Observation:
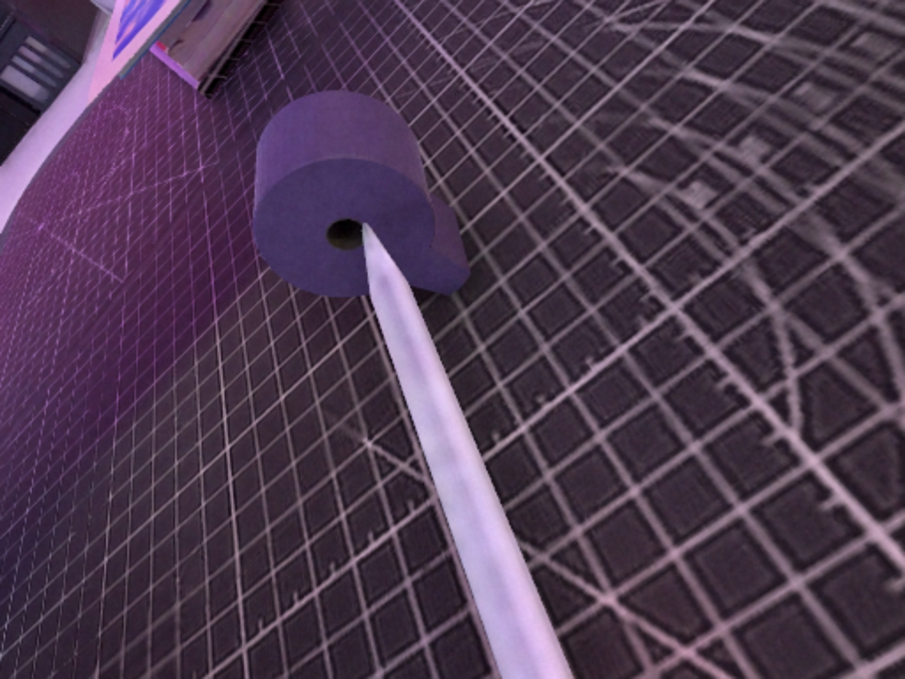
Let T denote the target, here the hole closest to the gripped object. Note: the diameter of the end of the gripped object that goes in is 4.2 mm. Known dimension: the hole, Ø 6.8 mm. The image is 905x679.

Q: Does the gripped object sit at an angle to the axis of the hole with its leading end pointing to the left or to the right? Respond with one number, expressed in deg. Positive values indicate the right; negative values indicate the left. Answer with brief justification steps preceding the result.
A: Leading end at (364, 224)
50 mm back along its center line: (453, 453)
If it were straight, that would be at (395, 479)
The difference has a component of 58.5 px to the right
At about 8.09 px/mm, that's 58.5 / 8.09 = 7.2 mm
Its rear end leans asin(7.2 / 50) = 8° that way, so its leading end points to the left
Answer: -8
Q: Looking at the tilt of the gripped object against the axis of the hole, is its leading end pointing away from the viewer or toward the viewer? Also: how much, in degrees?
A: 4° away
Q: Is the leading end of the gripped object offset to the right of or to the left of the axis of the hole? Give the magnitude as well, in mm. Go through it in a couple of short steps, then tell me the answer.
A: Leading end at (364, 224), hole at (346, 234)
Gap along the axis ≈ 0.8 mm
Pushed straight in, it lands at (364, 221)
Its miss has a component of 18.8 px to the right
Scale that way ≈ 5.74 px/mm
Offset = 18.8 / 5.74 = 3.3 mm
Answer: 3.3 mm right
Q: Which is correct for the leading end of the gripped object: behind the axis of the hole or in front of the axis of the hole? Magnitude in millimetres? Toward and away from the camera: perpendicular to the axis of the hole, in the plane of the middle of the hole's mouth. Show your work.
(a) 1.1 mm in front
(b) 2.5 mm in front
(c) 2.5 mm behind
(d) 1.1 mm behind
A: Leading end at (364, 224), hole at (346, 234)
Gap along the axis ≈ 0.8 mm
Pushed straight in, it lands at (364, 221)
Its miss has a component of 11.3 px toward the viewer
Scale that way ≈ 4.49 px/mm
Offset = 11.3 / 4.49 = 2.5 mm
Answer: b
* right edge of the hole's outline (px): (366, 232)
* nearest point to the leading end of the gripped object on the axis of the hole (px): (346, 237)
